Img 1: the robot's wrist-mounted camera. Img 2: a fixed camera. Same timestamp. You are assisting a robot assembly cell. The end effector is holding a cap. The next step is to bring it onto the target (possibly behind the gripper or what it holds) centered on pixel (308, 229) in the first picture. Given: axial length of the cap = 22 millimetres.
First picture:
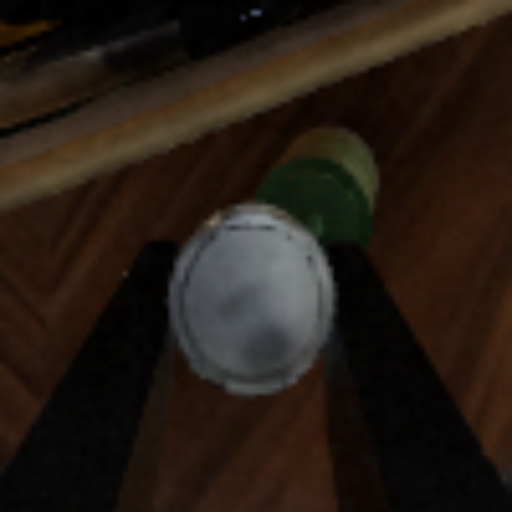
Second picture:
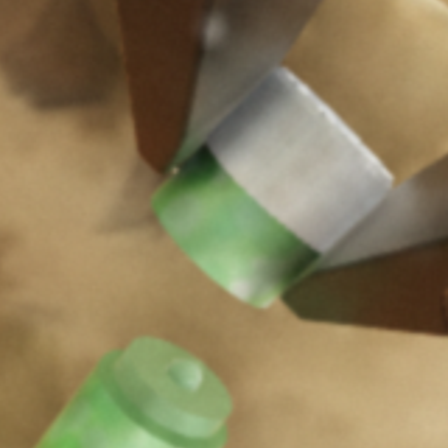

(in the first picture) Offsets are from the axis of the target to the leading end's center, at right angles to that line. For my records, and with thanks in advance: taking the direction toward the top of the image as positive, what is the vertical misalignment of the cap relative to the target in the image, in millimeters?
-2.9 mm

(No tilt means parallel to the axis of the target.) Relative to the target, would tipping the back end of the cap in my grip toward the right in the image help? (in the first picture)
No

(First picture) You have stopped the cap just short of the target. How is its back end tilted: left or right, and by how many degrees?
Right, 7°

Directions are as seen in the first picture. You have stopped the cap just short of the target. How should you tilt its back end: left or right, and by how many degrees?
Left, 7°

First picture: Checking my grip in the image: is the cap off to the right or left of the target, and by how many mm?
Left, 6.5 mm

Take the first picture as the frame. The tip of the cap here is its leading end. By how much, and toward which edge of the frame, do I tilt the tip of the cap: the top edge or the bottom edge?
7° toward the top edge
